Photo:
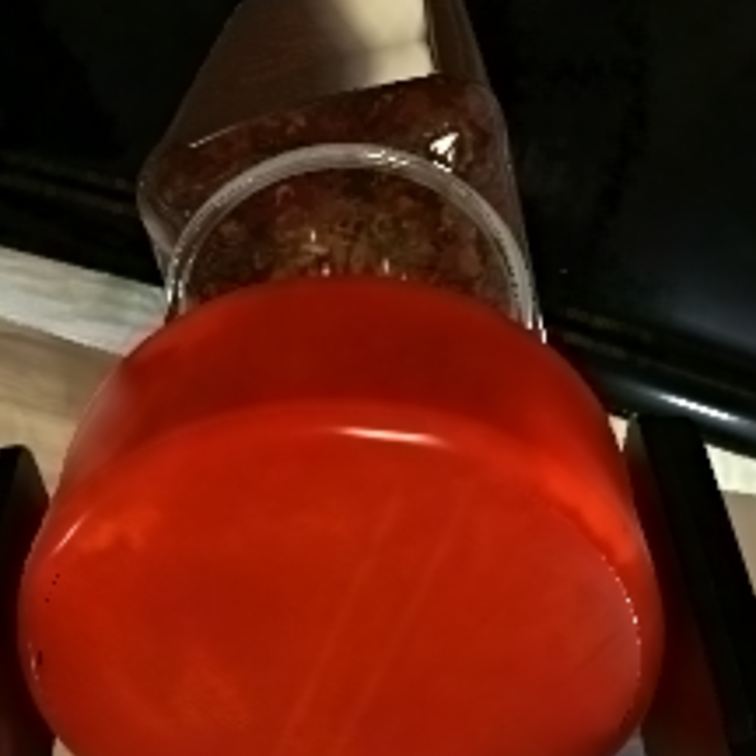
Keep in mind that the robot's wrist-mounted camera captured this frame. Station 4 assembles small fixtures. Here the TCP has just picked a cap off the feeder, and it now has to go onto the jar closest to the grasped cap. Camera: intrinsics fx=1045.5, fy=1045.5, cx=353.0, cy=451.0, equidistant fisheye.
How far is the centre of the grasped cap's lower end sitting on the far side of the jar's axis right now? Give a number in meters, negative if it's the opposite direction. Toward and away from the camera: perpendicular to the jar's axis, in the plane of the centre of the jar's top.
-0.0083
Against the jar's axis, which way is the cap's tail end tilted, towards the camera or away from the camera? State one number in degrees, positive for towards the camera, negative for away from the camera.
2
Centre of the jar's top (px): (341, 400)
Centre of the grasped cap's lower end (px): (342, 531)
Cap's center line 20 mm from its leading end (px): (335, 680)
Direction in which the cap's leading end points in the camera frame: [0.02, -0.57, 0.82]
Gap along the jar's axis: 0.0348 m
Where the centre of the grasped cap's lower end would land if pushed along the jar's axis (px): (352, 346)
